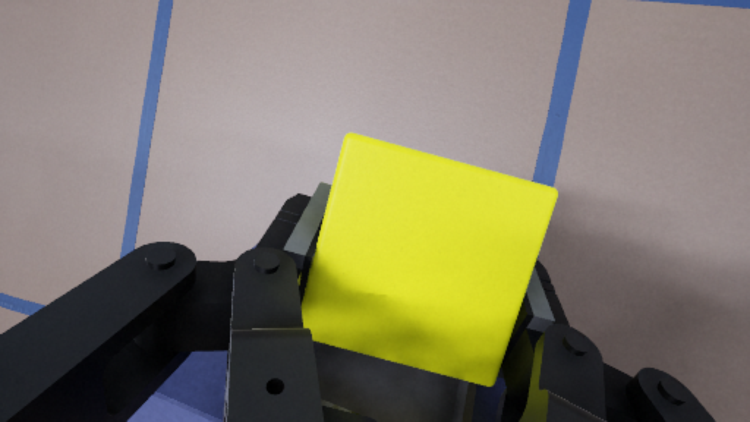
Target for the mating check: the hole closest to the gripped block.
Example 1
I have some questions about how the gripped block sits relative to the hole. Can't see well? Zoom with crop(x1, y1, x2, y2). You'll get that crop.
crop(180, 2, 600, 422)
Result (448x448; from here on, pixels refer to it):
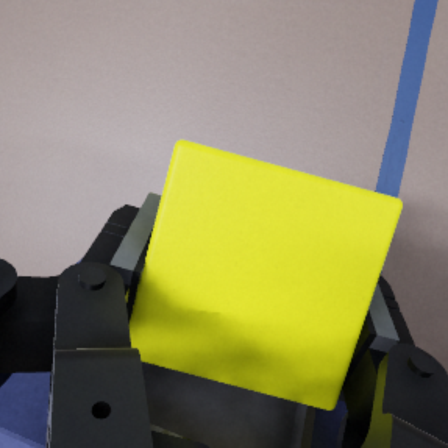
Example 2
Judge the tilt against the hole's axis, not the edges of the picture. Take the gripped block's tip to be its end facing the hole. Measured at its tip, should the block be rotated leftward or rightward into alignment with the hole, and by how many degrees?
Rightward, 5°
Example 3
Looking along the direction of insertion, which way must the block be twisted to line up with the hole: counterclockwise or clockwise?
clockwise
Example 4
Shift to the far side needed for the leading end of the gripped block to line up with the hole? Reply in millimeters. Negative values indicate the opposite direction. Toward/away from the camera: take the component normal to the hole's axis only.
5.4
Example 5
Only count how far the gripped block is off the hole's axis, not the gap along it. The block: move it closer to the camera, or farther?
Farther
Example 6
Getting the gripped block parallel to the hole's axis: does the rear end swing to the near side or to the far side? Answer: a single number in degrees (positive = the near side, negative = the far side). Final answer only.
22
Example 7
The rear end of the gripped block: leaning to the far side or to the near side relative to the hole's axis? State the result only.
far side
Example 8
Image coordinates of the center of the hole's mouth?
(219, 359)
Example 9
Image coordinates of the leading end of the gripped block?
(225, 340)
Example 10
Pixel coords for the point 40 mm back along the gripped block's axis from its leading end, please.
(265, 201)
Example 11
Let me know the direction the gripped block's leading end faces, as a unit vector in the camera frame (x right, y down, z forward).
[-0.26, 0.96, 0.14]
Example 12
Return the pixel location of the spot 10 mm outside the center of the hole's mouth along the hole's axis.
(224, 334)
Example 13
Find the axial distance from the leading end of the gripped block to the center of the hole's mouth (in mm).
13.2 mm
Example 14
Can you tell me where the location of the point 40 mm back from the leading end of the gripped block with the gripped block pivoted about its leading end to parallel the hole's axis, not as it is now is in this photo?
(249, 213)
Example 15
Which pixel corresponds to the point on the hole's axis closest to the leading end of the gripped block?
(225, 326)
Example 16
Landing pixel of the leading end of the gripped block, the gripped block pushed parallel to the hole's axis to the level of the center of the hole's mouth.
(219, 373)
